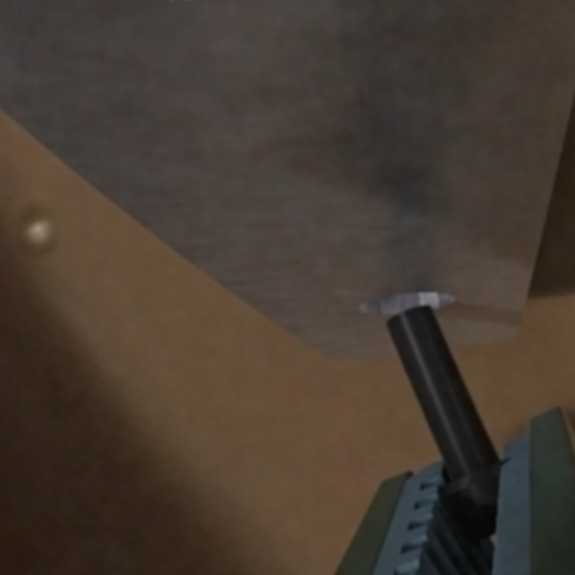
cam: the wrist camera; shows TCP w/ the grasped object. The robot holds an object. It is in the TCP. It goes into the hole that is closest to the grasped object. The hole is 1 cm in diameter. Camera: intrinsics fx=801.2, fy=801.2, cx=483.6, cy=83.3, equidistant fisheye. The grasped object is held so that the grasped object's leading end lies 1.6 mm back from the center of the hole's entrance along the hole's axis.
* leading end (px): (408, 315)
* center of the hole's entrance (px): (406, 304)
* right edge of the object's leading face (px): (432, 306)
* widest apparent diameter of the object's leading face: 50 px
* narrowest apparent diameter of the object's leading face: 12 px
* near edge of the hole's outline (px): (405, 293)
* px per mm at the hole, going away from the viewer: 1.9
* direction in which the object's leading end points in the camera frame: [-0.40, -0.79, 0.46]
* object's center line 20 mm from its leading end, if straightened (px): (432, 515)
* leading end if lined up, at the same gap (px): (408, 319)
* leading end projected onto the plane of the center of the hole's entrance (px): (407, 300)
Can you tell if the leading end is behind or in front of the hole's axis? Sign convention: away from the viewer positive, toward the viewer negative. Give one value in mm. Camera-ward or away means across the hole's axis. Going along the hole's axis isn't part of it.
-2
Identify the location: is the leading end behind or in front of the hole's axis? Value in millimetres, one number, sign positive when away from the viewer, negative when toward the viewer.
-2
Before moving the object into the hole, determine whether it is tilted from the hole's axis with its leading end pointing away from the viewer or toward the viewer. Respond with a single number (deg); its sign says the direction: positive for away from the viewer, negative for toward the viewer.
4
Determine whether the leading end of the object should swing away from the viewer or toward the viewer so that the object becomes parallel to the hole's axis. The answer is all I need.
toward
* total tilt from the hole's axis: 17°
